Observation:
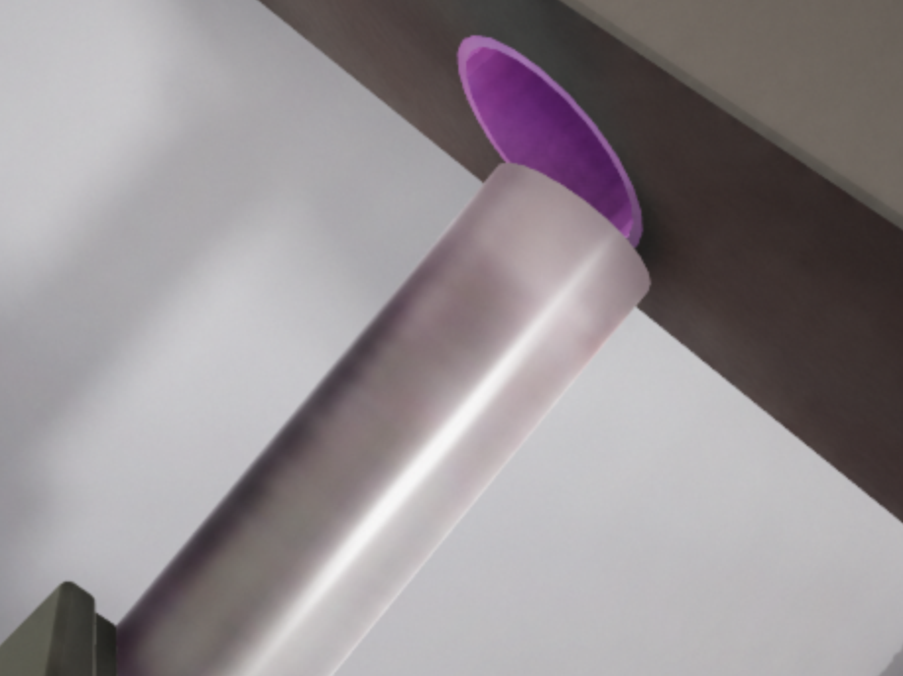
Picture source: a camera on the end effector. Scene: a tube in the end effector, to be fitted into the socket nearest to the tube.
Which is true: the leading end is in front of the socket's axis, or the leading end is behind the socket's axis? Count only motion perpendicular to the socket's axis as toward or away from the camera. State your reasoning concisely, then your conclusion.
Leading end at (579, 220), socket at (546, 148)
Gap along the axis ≈ 2.9 mm
Pushed straight in, it lands at (600, 201)
Its miss has a component of 4.2 px toward the viewer
Scale that way ≈ 3.52 px/mm
Offset = 4.2 / 3.52 = 1.2 mm
So: in front
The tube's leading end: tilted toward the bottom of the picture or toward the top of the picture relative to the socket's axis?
up
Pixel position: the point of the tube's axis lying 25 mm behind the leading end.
(428, 402)
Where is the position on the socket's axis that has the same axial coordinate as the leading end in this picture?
(526, 166)
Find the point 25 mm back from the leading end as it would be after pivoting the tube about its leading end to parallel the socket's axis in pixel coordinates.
(403, 377)
